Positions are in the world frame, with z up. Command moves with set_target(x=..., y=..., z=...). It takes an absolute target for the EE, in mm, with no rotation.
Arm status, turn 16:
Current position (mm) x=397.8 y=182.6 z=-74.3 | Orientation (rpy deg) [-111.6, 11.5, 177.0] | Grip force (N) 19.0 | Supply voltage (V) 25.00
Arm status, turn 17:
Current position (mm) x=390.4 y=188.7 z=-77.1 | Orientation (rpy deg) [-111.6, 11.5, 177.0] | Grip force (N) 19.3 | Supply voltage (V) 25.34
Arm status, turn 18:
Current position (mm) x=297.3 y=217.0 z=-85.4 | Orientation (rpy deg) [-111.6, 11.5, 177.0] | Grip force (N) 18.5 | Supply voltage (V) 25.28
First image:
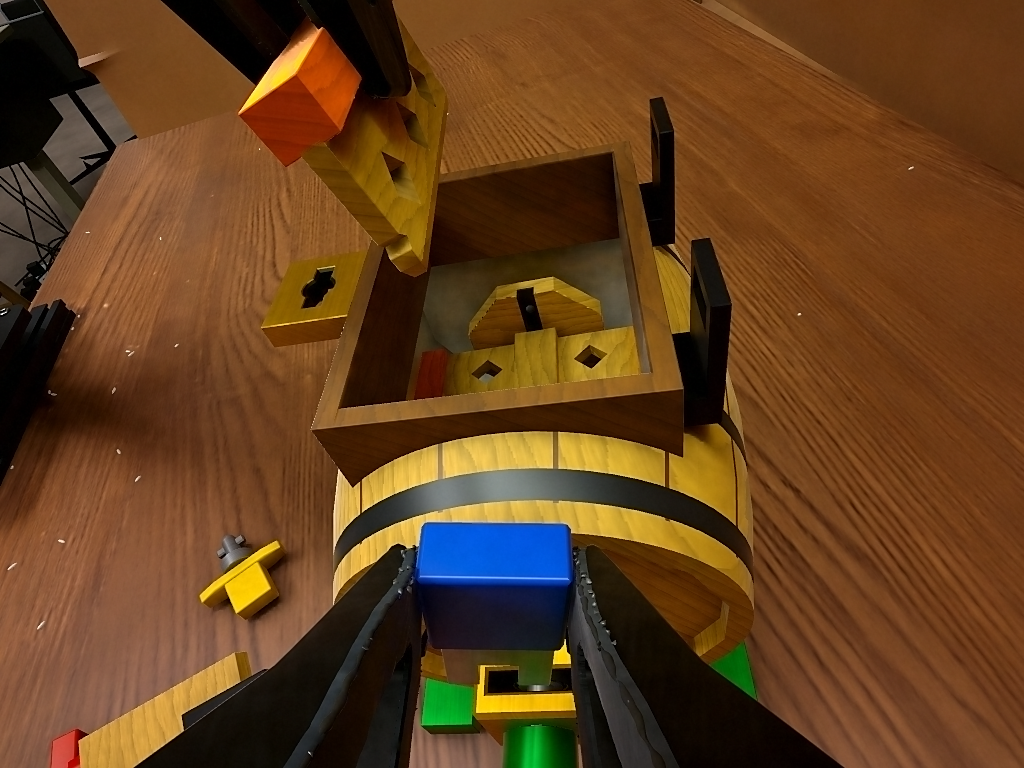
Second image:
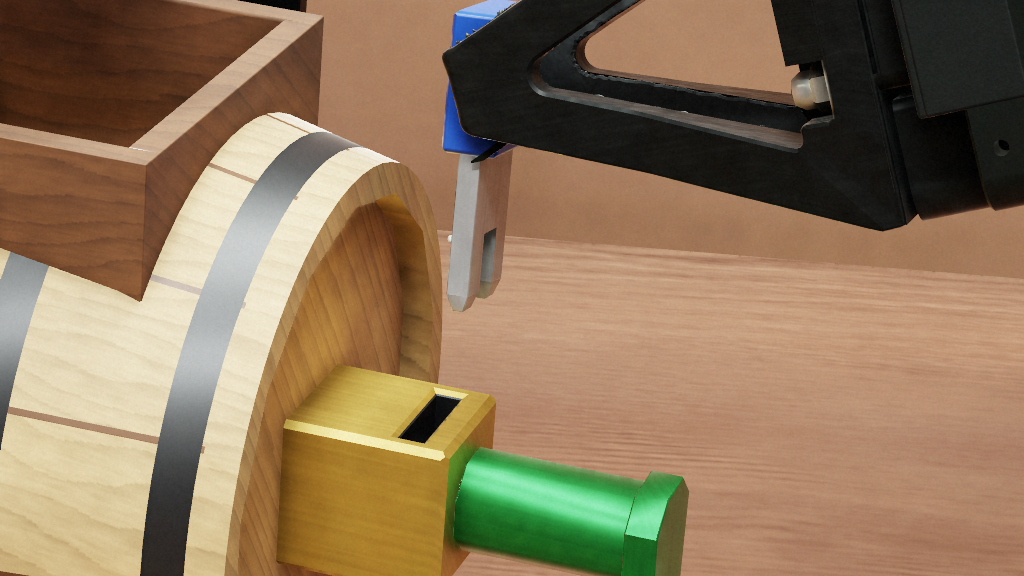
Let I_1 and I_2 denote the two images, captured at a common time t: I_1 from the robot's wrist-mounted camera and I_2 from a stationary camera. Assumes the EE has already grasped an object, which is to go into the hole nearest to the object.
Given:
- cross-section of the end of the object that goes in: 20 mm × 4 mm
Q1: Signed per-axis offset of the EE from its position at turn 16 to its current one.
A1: x=-100.5 y=34.4 z=-11.1
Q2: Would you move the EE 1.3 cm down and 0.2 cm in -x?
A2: set_target(x=295.3, y=217.0, z=-98.4)
